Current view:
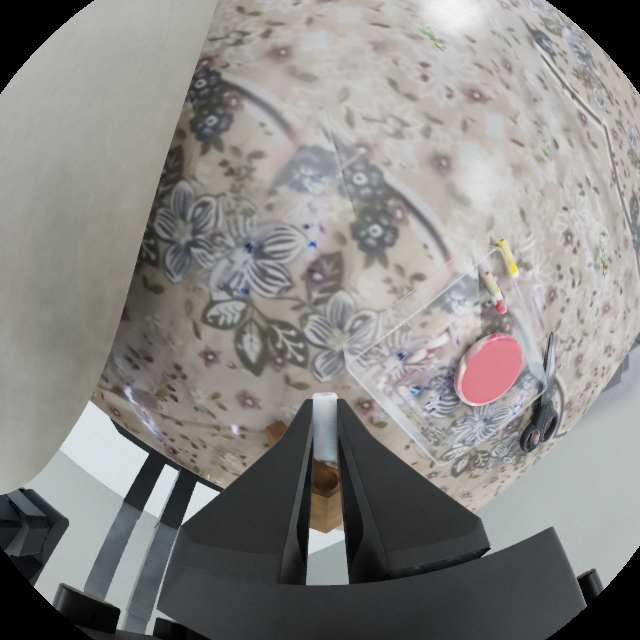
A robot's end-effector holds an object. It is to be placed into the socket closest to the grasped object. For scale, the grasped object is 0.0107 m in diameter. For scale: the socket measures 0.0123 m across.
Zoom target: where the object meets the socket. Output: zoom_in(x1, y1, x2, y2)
zoom_in(220, 360, 380, 520)
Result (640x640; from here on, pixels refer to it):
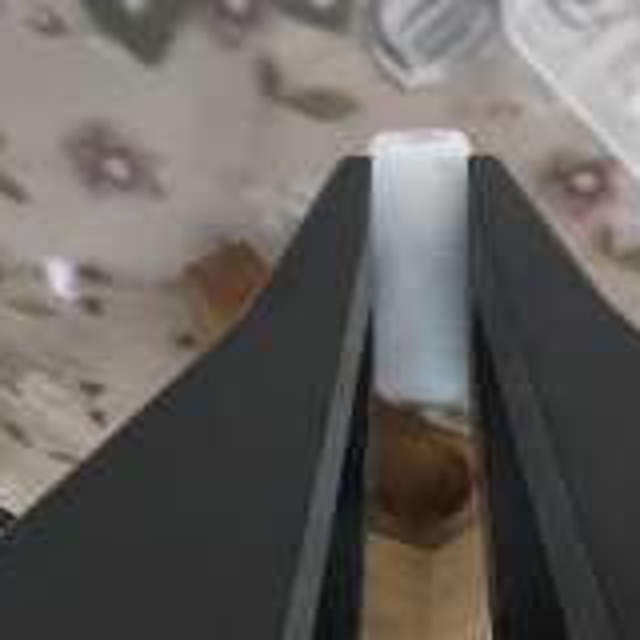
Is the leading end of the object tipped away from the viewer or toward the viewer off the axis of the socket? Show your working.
If it were straight, the object would be seen about 40° from end-on
It's seen about 66° from end-on
Its rear end leans 66 - 40 = 26° away from the viewer, so its leading end points toward the viewer
Answer: toward
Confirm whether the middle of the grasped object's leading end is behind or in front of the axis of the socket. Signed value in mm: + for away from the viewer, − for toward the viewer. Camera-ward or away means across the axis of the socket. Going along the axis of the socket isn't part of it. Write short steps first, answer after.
Leading end at (421, 391), socket at (421, 481)
Gap along the axis ≈ 16.8 mm
Pushed straight in, it lands at (418, 479)
Its miss has a component of 2.0 px away from the viewer
Scale that way ≈ 6.71 px/mm
Offset = 2.0 / 6.71 = 0.3 mm
Answer: 0.3
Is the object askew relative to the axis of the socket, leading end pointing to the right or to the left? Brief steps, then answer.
Leading end at (421, 391)
20 mm back along its center line: (419, 214)
If it were straight, that would be at (424, 259)
The difference has a component of 6.6 px to the left
At about 10.21 px/mm, that's 6.6 / 10.21 = 0.6 mm
Its rear end leans asin(0.6 / 20) = 2° that way, so its leading end points to the right
Answer: right
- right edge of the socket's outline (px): (475, 481)
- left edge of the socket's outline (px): (367, 479)
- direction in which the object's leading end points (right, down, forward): [0.01, 1.00, -0.09]
